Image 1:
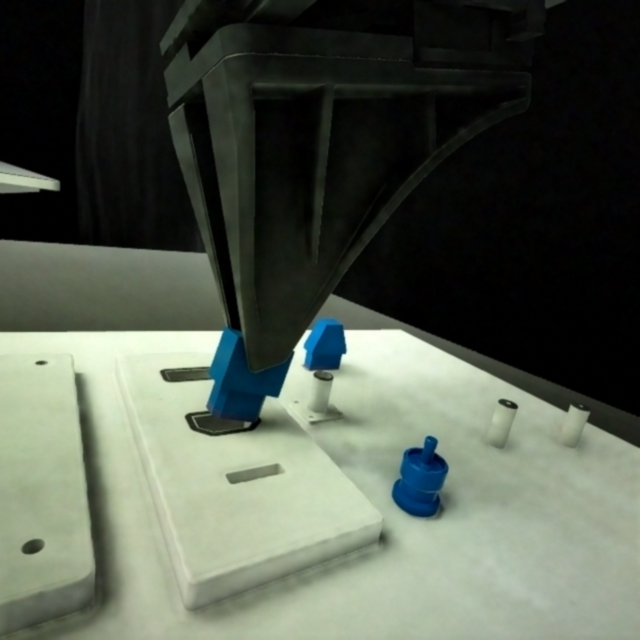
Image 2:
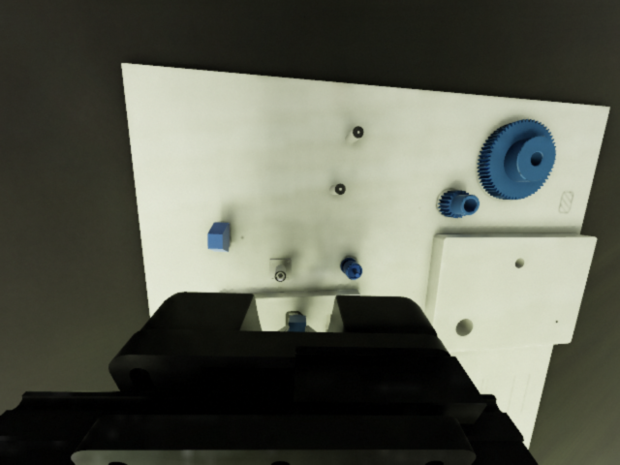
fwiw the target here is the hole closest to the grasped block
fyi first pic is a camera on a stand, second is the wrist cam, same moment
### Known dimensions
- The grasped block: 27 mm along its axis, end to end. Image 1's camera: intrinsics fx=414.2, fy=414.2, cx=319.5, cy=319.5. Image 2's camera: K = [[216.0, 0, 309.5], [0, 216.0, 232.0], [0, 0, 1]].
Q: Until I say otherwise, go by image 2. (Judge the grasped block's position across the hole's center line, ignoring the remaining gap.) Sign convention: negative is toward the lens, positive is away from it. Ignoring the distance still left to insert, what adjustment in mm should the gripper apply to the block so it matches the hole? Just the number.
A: 1.3
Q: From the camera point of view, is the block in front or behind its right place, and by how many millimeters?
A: In front, 1.3 mm
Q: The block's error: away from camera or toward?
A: Toward the camera.
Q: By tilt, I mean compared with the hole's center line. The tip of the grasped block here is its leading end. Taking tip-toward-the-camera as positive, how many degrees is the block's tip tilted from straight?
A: -15 degrees
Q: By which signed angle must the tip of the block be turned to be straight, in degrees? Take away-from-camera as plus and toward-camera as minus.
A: -15°
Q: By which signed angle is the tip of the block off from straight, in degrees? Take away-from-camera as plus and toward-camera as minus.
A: +15°
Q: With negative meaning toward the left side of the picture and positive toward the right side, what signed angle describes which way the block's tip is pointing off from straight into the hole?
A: +3°
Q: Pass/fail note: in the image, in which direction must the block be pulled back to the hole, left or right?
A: Left
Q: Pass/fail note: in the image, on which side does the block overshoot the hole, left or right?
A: Right
